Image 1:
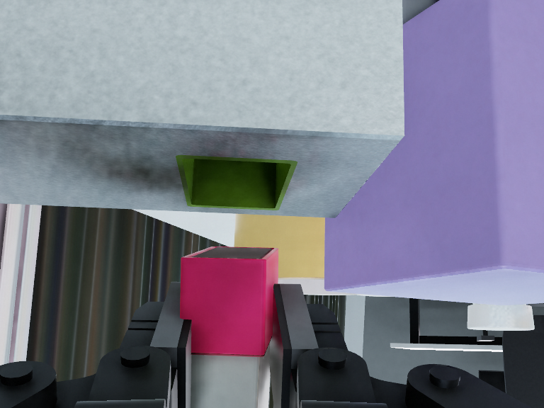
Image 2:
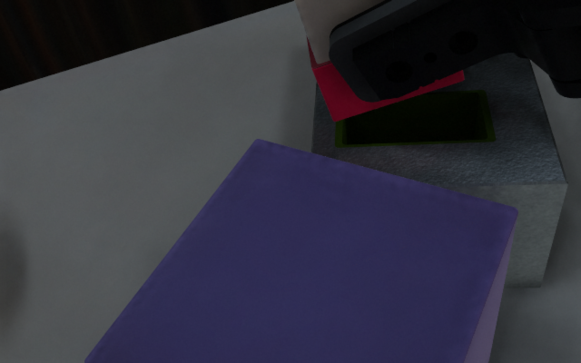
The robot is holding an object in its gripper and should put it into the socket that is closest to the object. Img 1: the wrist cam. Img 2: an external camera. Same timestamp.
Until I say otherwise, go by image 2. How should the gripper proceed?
Swing the object's rear end 13° to the right and 2° further from the camera, pivoting on its leading end. Twist it 8° clockwise, as seen from its rear end. Shift the object 0.56 cm to the right. Then push it straight in.
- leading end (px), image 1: (235, 252)
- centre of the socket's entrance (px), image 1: (234, 186)
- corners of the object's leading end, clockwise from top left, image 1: (180, 257), (211, 246), (278, 247), (266, 259)
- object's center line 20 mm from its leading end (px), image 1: (233, 339)
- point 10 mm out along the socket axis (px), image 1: (233, 230)
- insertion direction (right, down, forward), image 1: [0.03, -0.97, 0.22]
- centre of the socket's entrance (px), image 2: (411, 118)
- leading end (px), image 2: (392, 83)
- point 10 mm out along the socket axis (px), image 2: (412, 91)
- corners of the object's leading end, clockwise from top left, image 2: (326, 85), (449, 44), (465, 80), (333, 122)
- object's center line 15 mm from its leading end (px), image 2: (379, 41)
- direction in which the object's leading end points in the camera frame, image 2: [0.34, 0.65, 0.68]
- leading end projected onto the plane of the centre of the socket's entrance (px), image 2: (392, 120)
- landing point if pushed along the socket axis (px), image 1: (237, 193)
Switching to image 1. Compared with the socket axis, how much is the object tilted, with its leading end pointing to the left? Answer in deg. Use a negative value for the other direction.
1
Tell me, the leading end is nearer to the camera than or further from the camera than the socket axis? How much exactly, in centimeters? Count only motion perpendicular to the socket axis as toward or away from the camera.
further, 0.57 cm
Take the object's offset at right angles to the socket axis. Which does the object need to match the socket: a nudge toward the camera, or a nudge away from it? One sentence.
It needs a nudge toward the camera.
